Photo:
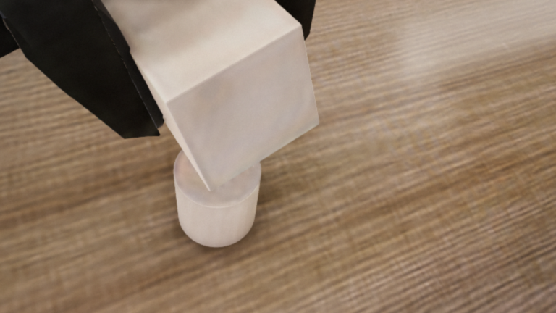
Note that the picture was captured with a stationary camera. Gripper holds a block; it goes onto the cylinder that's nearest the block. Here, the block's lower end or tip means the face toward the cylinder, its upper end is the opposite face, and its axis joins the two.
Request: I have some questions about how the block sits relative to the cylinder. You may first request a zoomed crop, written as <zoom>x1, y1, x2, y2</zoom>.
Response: <zoom>80, 0, 380, 300</zoom>
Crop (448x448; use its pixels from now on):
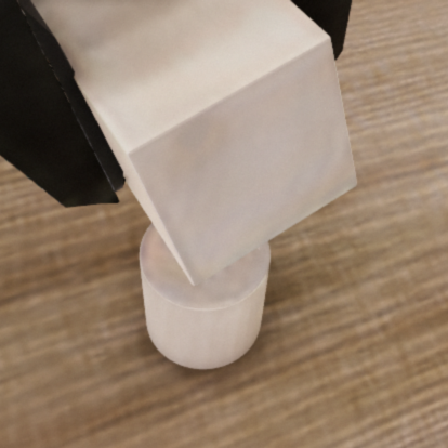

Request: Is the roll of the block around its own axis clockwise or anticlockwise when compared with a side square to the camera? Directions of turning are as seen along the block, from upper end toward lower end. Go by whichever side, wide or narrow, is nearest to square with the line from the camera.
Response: Anticlockwise

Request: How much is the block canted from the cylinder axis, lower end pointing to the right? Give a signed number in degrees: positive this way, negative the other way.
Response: 16

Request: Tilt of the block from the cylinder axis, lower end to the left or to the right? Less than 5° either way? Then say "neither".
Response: Right

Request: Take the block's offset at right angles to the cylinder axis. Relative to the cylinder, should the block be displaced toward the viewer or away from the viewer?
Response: Away from the viewer

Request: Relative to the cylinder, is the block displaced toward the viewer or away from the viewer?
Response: Toward the viewer

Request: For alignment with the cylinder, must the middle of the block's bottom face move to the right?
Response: Yes

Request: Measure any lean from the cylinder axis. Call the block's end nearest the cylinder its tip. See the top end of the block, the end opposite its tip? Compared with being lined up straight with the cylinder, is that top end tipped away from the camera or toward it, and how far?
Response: Away from the camera, 4 degrees.

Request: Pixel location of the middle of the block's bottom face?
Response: (191, 124)

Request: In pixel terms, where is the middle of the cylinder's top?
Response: (205, 251)

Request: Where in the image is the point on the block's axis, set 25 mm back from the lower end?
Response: (144, 6)

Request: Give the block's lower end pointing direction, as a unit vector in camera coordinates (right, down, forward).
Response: [0.17, 0.59, 0.79]

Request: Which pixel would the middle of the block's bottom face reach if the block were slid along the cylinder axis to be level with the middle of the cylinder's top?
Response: (192, 256)

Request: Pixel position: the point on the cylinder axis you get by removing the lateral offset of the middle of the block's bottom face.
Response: (208, 119)

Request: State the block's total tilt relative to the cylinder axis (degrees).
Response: 16°
